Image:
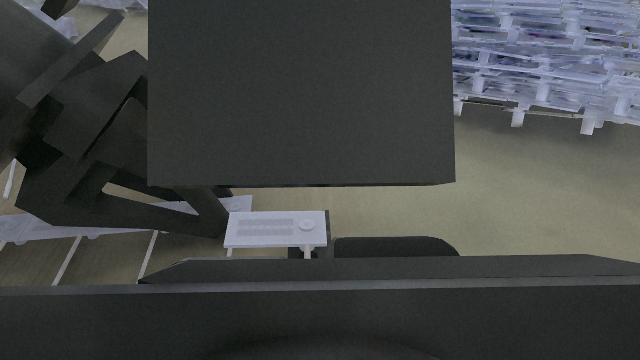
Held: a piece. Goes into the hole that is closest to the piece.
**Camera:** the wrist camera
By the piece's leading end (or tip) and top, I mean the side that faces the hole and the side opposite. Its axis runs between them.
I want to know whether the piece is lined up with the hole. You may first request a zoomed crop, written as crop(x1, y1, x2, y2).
crop(260, 200, 360, 300)
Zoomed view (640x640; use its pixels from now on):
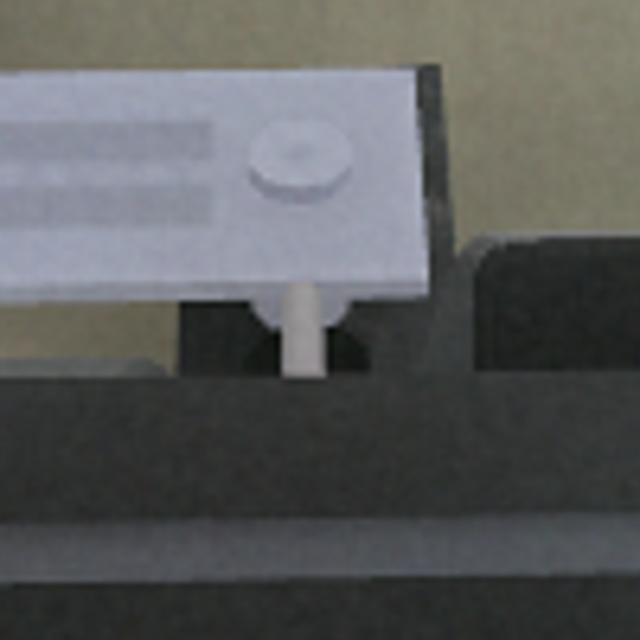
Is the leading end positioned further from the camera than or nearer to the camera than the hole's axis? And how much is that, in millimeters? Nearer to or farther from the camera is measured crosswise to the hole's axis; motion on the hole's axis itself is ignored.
3 mm further
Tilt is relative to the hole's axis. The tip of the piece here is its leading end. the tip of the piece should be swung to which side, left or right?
right
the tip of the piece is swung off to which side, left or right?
left
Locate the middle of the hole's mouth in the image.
x=305, y=367
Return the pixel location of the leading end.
x=300, y=300
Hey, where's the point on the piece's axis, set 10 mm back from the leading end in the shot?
x=299, y=176
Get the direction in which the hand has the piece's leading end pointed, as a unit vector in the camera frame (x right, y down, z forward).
[-0.01, 0.83, 0.56]
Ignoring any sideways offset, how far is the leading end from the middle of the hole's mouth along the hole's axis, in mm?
3 mm
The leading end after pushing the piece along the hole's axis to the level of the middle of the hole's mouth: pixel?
x=305, y=337
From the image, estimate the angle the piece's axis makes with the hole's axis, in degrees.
5
